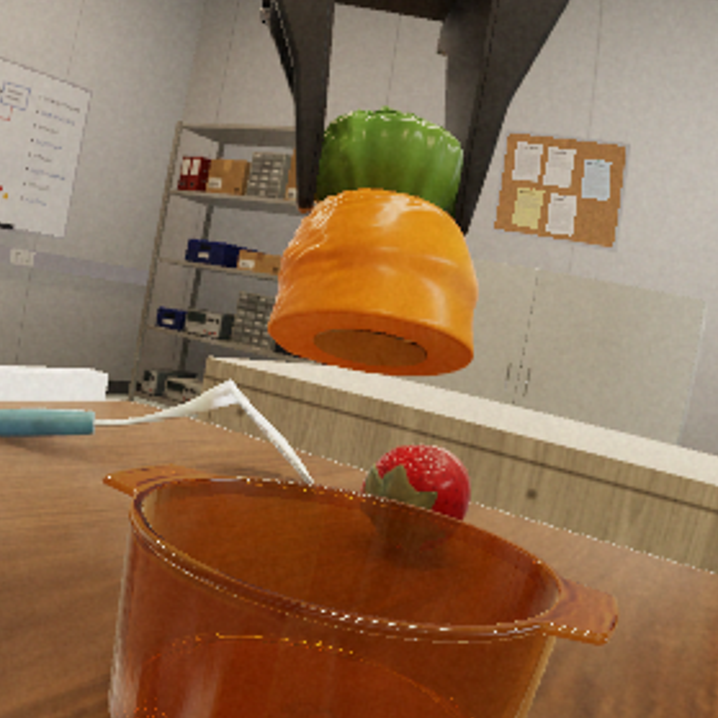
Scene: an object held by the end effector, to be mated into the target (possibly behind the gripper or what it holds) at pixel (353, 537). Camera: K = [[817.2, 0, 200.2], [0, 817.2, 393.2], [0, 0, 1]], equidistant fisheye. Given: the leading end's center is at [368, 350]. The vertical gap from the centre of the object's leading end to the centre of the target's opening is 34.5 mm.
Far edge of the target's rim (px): [361, 494]
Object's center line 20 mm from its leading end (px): [382, 248]
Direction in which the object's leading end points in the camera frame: [-0.19, 0.96, -0.19]
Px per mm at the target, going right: 5.3
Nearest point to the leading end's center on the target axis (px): [392, 355]
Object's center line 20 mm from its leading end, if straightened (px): [389, 241]
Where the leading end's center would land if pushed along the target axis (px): [330, 532]

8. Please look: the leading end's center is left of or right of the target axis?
Left

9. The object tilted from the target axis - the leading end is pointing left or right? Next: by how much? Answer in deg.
3° right

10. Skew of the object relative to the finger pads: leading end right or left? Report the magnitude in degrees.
0°

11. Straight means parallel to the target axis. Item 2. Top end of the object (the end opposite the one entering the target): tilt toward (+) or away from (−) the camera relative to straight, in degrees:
-18°

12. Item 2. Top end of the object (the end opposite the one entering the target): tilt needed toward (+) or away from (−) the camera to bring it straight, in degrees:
18°
